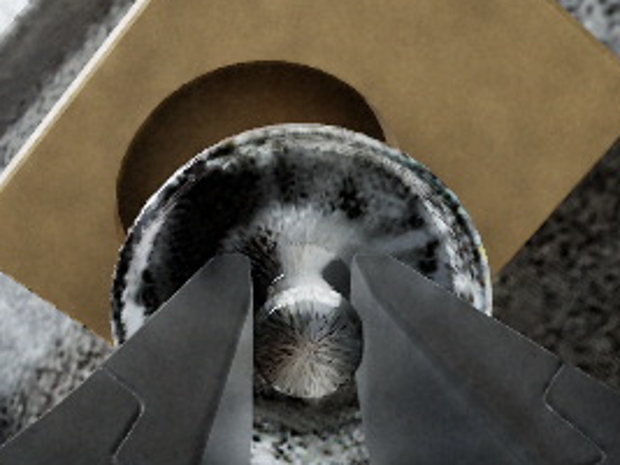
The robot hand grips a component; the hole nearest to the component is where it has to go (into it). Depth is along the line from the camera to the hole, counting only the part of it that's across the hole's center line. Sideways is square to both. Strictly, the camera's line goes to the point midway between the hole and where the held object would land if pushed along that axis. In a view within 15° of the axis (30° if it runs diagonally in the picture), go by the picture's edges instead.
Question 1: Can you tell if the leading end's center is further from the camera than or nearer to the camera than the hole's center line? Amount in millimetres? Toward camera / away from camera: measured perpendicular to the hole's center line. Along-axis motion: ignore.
0 mm

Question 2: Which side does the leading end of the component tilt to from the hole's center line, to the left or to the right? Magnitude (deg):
5° right

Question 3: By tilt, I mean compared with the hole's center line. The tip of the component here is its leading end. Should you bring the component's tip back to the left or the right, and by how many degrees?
The left, 5°

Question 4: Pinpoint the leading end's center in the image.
(296, 285)

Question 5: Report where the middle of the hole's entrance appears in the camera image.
(263, 207)

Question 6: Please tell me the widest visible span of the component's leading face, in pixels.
340

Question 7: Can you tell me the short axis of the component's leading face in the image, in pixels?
313

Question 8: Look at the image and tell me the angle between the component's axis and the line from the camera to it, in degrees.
24

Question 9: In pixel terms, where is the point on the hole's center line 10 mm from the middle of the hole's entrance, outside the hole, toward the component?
(272, 229)

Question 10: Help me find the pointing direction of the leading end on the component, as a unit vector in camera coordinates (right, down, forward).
[-0.02, -0.25, 0.97]

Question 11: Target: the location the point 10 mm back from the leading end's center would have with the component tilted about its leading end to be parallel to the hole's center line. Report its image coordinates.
(310, 321)

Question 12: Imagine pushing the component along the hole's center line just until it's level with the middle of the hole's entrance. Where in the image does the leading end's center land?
(265, 208)

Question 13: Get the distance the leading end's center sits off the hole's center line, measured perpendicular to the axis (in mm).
0
